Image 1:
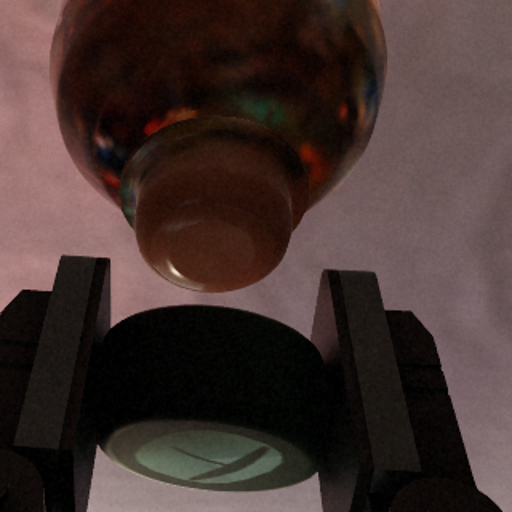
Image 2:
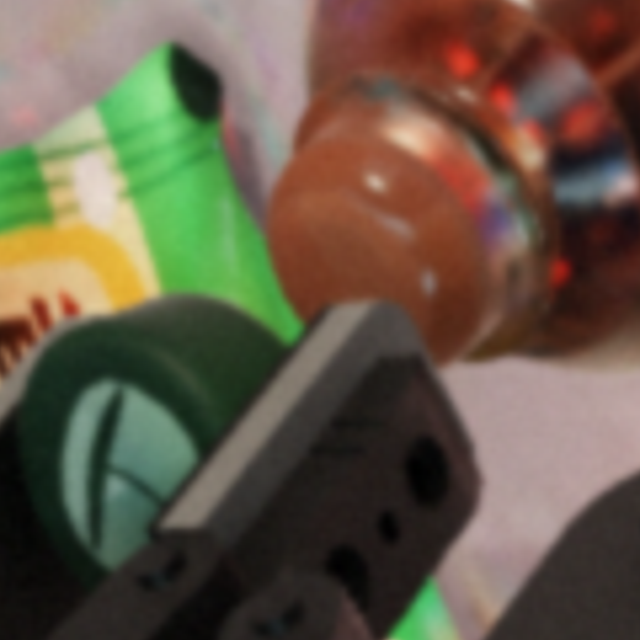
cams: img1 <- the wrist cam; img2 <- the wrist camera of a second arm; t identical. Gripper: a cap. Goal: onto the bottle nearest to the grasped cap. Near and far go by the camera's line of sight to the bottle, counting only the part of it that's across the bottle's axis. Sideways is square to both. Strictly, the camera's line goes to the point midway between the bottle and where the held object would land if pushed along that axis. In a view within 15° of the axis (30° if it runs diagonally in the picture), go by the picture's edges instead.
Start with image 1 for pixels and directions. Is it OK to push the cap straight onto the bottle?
No. Tilt the cap's rear end 2° right and 15° towards the camera, pivoting on its leading end. Move the cap 4.1 mm away from the camera. Then push it straight on.
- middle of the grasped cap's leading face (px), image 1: (211, 350)
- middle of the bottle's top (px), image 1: (212, 253)
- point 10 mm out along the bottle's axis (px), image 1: (213, 298)
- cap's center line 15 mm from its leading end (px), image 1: (206, 454)
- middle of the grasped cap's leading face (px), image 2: (233, 443)
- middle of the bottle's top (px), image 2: (344, 285)
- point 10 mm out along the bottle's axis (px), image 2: (290, 334)
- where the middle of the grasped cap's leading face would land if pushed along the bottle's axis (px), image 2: (362, 322)
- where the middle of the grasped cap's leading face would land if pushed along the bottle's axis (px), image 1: (211, 234)
